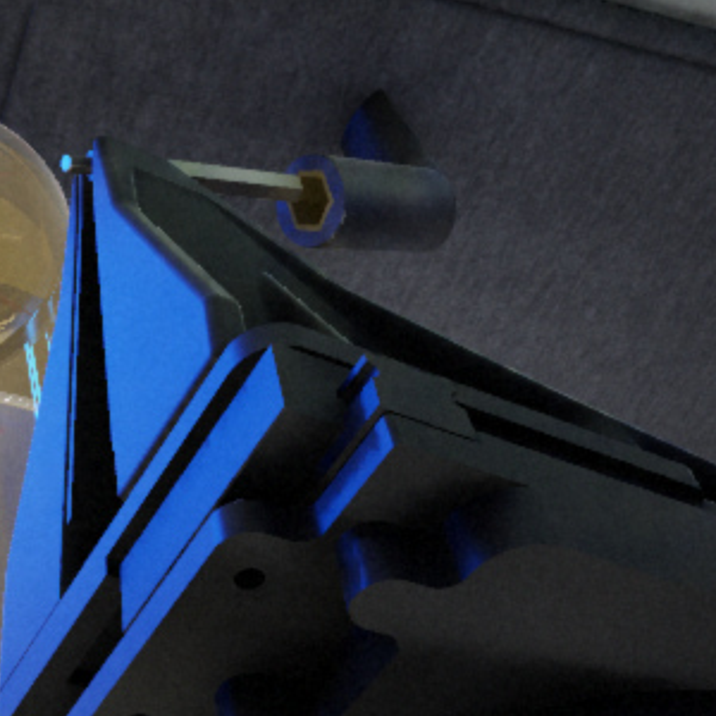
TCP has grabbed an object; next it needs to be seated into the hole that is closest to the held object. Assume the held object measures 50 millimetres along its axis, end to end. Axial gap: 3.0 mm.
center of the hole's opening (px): (309, 200)
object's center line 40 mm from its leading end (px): (116, 168)
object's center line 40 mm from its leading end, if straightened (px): (117, 171)
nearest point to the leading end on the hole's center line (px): (297, 199)
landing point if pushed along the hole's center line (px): (304, 190)

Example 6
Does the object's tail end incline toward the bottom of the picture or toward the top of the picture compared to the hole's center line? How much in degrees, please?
up, 1°

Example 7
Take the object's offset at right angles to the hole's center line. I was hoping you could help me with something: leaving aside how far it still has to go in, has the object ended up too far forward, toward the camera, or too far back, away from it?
back

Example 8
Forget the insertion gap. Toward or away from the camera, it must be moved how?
Toward the camera

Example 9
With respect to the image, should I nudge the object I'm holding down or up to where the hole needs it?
down

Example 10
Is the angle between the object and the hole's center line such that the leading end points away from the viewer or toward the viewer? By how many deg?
toward, 1°
